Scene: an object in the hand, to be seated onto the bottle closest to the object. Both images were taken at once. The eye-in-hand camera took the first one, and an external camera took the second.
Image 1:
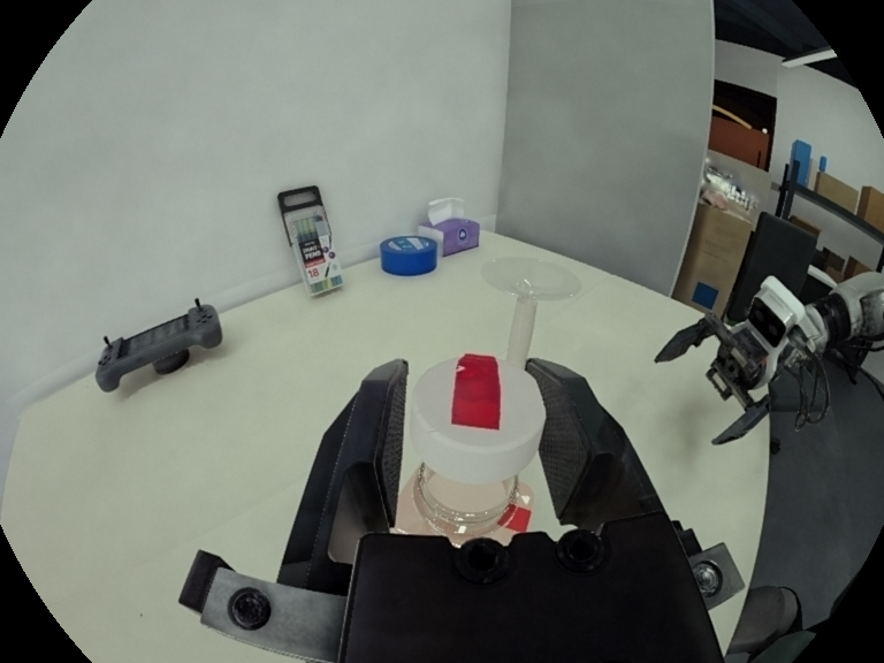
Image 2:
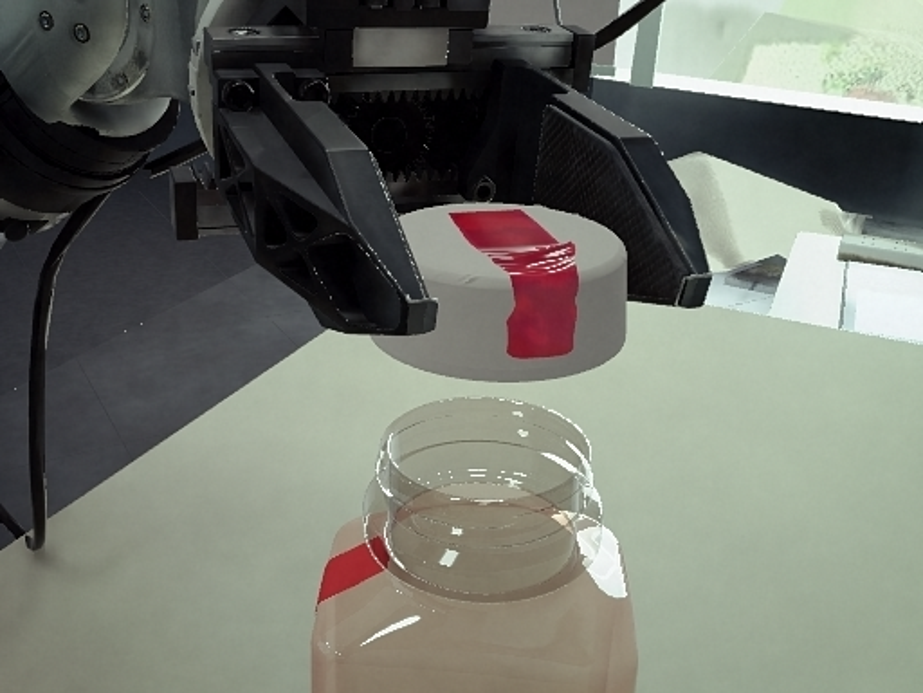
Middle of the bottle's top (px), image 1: (469, 471)
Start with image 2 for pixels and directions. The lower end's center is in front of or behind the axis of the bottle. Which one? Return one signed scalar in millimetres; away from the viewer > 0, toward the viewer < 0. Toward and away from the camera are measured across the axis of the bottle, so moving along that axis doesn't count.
-1.6
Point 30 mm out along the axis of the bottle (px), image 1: (478, 415)
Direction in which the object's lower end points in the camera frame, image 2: [-0.03, 0.91, 0.41]
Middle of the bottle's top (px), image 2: (485, 443)
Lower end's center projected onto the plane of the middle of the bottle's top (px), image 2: (489, 448)
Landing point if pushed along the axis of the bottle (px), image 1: (469, 467)
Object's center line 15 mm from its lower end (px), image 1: (480, 394)
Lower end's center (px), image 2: (495, 326)
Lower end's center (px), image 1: (475, 428)
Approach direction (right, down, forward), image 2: [-0.04, 0.91, 0.42]
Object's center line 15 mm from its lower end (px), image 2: (500, 234)
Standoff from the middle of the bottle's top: 22.0 mm
